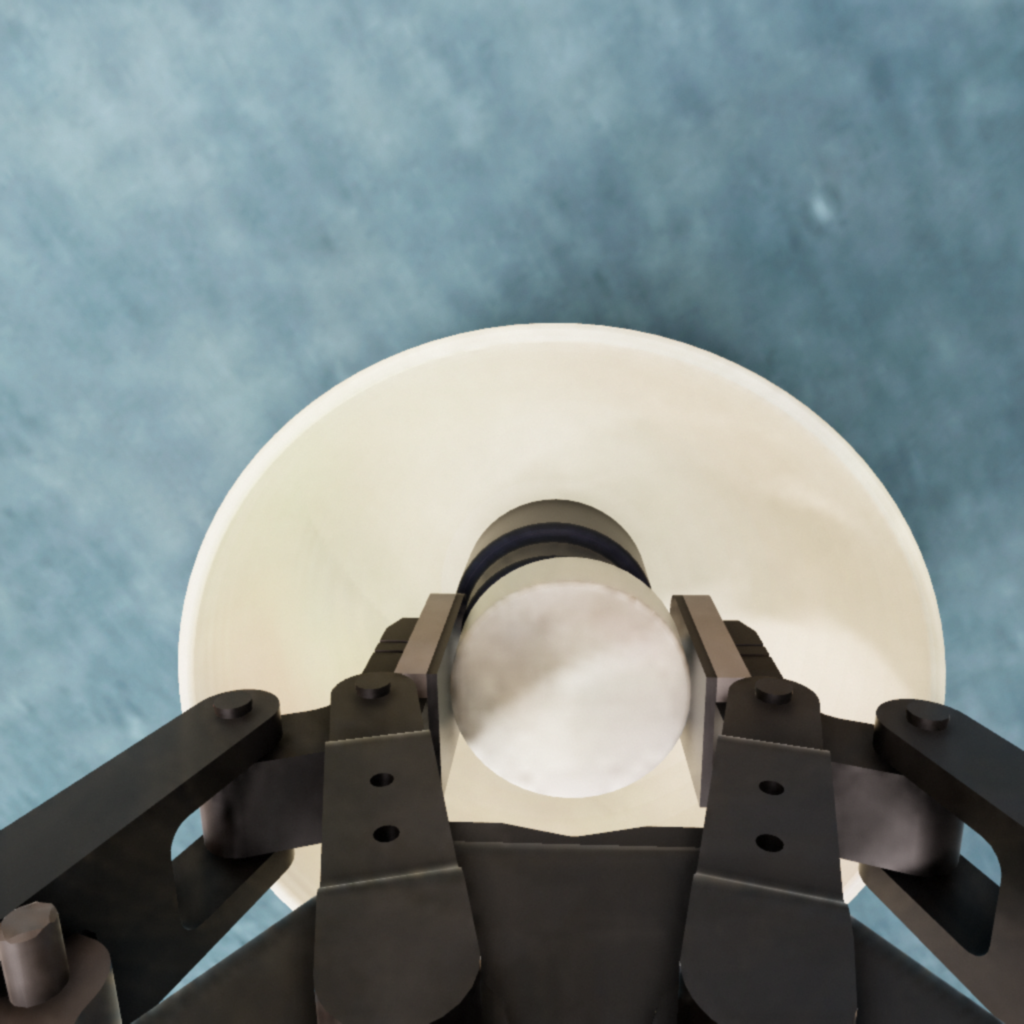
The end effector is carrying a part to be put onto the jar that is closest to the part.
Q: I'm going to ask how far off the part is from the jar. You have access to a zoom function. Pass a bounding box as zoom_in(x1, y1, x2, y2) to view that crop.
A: zoom_in(380, 480, 760, 860)
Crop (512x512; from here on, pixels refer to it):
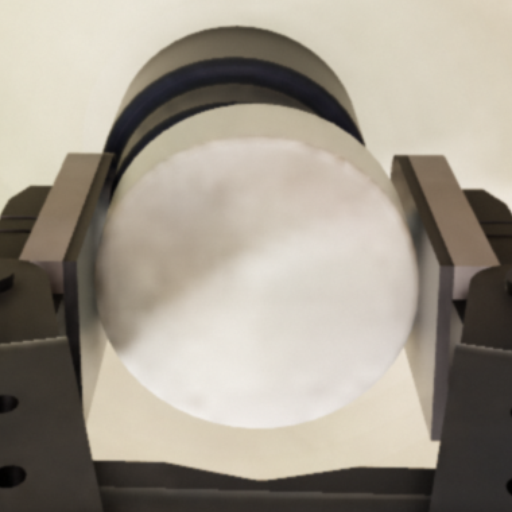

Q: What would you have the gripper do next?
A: Shift the part 2.9 mm left and 1.4 mm to the near side. Then guide it straight on.

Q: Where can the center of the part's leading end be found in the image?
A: (254, 244)

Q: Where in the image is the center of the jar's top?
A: (233, 227)

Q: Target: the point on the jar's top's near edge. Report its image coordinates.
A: (233, 107)

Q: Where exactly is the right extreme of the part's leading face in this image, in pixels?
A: (406, 246)

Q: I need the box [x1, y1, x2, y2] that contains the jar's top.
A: [107, 110, 358, 337]

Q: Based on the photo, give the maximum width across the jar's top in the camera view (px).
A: 251

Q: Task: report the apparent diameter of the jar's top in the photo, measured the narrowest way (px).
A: 225

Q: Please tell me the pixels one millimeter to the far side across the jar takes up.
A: 6.8

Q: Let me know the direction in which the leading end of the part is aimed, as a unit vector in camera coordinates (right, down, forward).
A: [0.06, -0.27, 0.96]

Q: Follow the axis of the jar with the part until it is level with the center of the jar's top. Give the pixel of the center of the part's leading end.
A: (254, 237)
